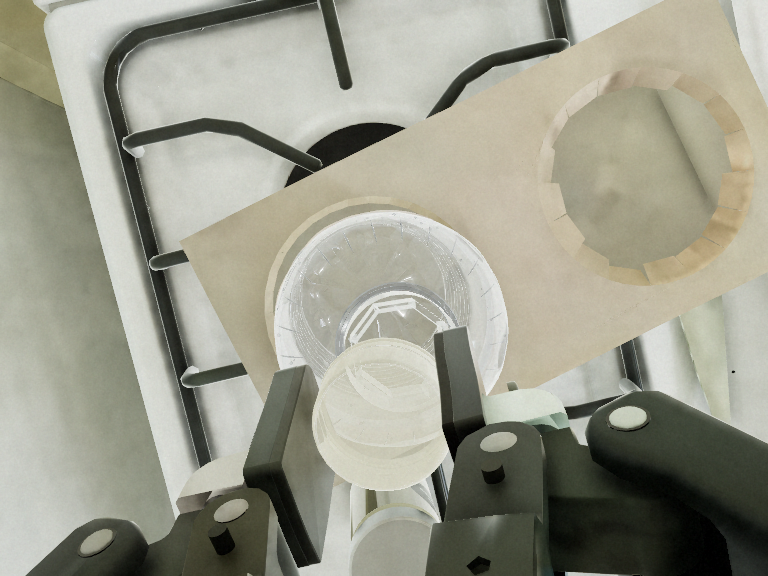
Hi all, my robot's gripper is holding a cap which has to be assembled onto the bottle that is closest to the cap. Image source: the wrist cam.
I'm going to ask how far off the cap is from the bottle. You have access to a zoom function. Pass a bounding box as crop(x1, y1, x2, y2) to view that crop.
crop(160, 190, 460, 490)
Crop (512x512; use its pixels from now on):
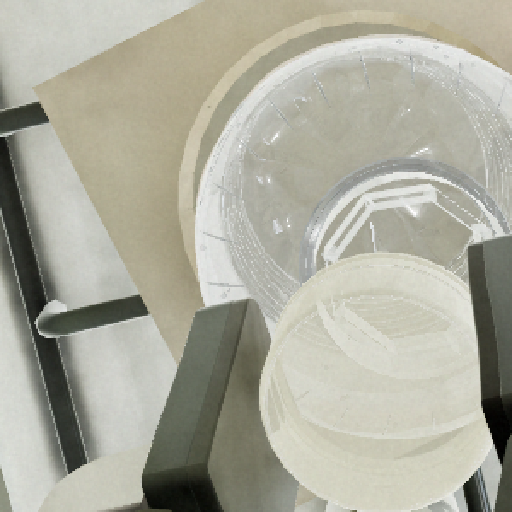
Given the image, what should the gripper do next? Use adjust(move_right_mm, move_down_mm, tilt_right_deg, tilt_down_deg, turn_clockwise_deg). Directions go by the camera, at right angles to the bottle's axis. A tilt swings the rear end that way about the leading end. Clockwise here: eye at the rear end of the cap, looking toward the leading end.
adjust(3.6, -9.6, 6, -9, 0)
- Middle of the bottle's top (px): (413, 278)
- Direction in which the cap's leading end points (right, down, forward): [0.06, -0.21, 0.98]
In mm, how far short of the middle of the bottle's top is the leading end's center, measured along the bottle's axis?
Hard to tell when looking along the axis: probably 0 to 12 mm. A look from the side would settle it.
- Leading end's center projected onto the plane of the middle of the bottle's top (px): (384, 356)
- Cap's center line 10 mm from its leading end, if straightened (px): (390, 381)
